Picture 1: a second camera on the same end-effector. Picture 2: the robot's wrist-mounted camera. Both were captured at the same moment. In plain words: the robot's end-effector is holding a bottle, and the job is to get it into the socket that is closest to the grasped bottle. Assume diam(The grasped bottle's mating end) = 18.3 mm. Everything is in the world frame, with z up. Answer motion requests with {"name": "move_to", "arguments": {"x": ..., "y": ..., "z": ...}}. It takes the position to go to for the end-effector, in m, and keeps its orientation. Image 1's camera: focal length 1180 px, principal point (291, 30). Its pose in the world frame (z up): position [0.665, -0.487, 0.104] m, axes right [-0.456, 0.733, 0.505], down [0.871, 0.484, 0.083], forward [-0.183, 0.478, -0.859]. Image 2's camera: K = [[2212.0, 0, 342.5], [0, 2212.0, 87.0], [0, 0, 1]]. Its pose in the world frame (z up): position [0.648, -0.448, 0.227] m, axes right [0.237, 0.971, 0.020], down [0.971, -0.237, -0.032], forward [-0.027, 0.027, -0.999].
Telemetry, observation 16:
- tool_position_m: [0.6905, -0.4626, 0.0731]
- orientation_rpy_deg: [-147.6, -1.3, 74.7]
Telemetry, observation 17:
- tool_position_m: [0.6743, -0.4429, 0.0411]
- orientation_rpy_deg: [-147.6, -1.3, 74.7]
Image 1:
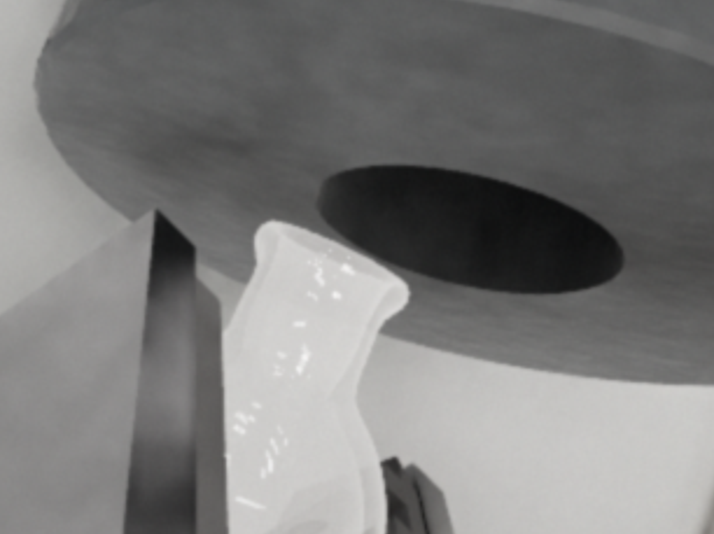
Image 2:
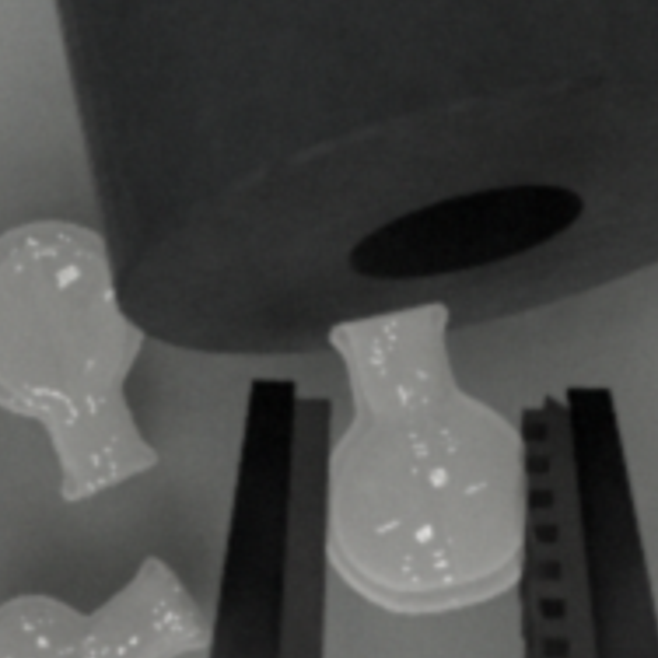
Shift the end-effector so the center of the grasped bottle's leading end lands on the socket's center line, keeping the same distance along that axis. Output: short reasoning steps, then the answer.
Now at [0.6743, -0.4429, 0.0411]
Move by [-0.0007, 0.0081, 0.0020]
x: 0.6743 - 0.0007 = 0.6736
y: -0.4429 + 0.0081 = -0.4348
z: 0.0411 + 0.0020 = 0.0431
Answer: {"name": "move_to", "arguments": {"x": 0.6736, "y": -0.4348, "z": 0.0431}}
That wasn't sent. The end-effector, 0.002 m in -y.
{"name": "move_to", "arguments": {"x": 0.6743, "y": -0.4449, "z": 0.0411}}
